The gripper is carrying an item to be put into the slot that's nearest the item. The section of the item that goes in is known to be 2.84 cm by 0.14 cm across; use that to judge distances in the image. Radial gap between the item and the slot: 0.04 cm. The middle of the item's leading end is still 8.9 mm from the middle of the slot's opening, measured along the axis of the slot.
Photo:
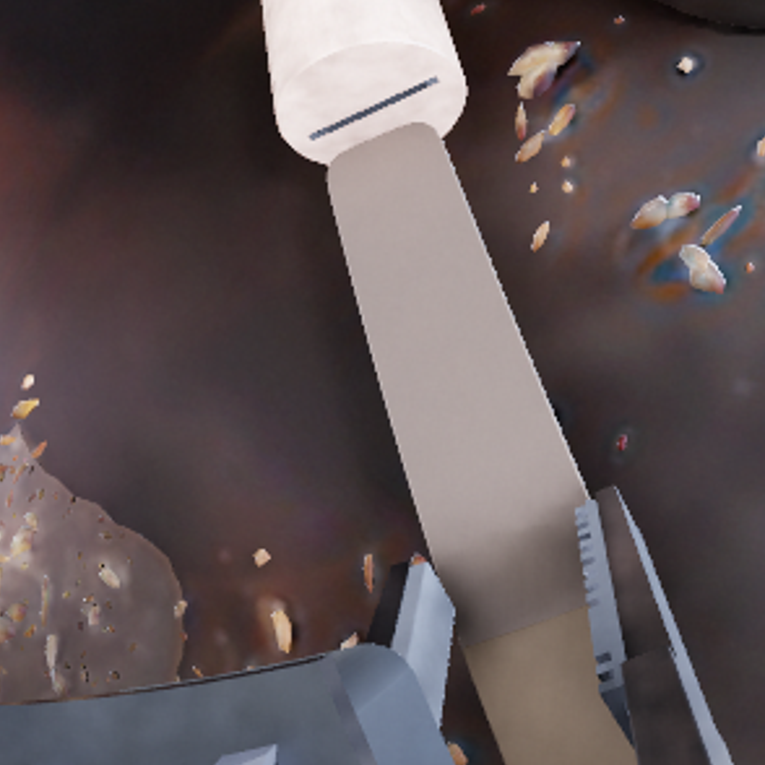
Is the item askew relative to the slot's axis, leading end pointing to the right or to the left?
Left
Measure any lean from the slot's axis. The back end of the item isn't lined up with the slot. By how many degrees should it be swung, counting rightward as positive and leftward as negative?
-3.2°
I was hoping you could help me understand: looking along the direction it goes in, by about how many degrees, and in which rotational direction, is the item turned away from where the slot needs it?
6.2° clockwise
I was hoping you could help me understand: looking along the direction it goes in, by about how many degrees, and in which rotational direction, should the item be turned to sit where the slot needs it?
6.2° counterclockwise
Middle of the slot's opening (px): [372, 109]
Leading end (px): [376, 137]
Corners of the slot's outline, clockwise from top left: [317, 131], [425, 81], [429, 86], [321, 136]
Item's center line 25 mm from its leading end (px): [403, 222]
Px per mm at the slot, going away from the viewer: 2.7
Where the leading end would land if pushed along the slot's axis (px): [369, 109]
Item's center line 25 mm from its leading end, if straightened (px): [397, 224]
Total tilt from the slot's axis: 3.2°
